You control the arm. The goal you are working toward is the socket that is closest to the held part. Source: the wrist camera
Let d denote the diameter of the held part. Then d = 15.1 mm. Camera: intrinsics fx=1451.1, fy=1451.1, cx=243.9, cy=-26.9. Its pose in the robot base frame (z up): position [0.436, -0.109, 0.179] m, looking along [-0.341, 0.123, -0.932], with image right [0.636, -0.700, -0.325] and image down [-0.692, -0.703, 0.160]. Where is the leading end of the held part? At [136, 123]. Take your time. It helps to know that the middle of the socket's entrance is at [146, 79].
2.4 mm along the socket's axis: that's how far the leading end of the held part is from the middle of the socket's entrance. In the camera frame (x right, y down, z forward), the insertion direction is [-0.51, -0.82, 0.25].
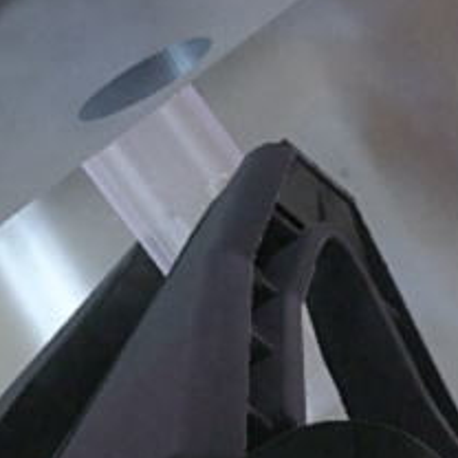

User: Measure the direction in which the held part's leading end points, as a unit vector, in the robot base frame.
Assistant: [0.16, 0.99, 0.03]

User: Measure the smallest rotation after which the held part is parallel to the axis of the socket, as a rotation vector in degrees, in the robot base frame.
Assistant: [-13, 2, 0]

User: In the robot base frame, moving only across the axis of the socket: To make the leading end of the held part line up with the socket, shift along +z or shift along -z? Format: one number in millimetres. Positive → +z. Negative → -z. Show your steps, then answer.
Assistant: Move right ≈ 3.4 mm, along [0.86, -0.24, -0.46]
Move farther from the camera ≈ -6.3 mm, along [-0.49, -0.10, -0.87]
z: 3.4 × -0.46 + -6.3 × -0.87 = 3.9 mm
Answer: 3.9

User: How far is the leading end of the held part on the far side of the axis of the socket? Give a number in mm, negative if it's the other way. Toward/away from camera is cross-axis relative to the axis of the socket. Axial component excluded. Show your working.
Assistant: Leading end at [136, 123], socket at [146, 79]
Gap along the axis ≈ 2.4 mm
Pushed straight in, it lands at [125, 105]
Its miss has a component of 12.4 px farther from the camera
Scale that way ≈ 1.97 px/mm
Offset = 12.4 / 1.97 = 6.3 mm
Answer: 6.3

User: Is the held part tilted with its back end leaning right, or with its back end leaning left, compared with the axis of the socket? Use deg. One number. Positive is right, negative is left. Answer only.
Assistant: 6

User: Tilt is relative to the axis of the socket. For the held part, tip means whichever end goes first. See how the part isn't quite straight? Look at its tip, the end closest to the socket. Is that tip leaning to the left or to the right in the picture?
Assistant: Left

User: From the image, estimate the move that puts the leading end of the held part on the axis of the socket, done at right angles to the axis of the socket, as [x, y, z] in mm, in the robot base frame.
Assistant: [6.0, -0.2, 3.9]

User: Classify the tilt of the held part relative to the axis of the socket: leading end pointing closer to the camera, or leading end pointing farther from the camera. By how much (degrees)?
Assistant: Closer, 12°

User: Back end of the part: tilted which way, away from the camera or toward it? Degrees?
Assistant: Away from the camera, 12°
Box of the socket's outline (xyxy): [77, 36, 212, 121]
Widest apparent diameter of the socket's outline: 155 px
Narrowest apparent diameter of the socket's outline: 34 px
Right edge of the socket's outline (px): [212, 40]
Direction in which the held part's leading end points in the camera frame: [-0.60, -0.80, 0.03]
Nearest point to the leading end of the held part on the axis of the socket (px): [156, 98]
